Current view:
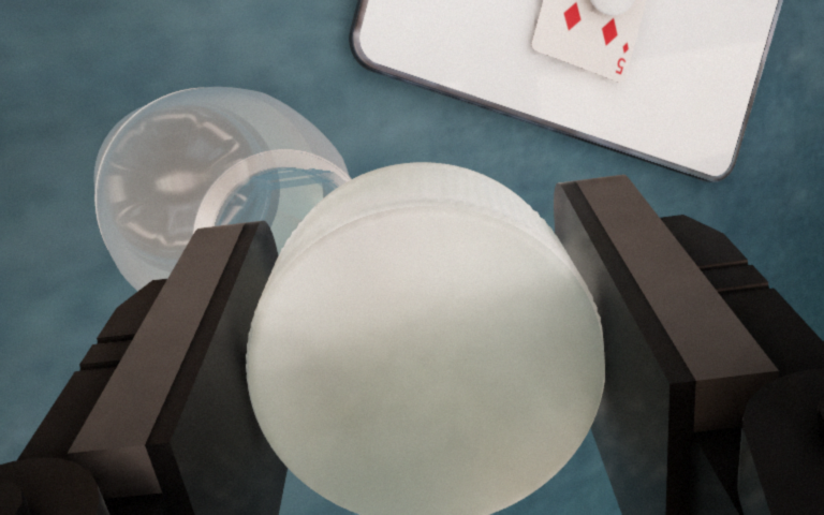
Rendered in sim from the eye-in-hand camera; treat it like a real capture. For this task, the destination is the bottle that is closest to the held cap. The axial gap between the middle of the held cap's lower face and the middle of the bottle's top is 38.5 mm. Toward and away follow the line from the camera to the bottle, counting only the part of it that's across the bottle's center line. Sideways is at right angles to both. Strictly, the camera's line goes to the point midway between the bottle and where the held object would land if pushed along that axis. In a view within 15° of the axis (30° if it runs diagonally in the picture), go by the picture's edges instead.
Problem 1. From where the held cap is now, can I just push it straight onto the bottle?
Not yet. Tilt the held cap's rear end 19° toward the top of the picture and 13° away from the viewer, pivoting on its leading end. Move the held cap 1 mm toward the bottom of the picture and 2 mm toward the viewer. Then guide it straight on.

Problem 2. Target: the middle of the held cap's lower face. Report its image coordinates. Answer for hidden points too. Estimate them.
(421, 304)

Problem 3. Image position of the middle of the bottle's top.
(312, 255)

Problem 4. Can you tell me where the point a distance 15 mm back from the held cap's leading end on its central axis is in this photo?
(425, 370)

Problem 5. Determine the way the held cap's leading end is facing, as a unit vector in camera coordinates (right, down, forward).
[-0.01, -0.33, 0.95]

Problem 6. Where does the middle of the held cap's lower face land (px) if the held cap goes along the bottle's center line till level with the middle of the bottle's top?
(325, 254)

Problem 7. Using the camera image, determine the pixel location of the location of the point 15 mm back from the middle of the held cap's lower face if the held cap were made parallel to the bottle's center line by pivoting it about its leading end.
(486, 338)
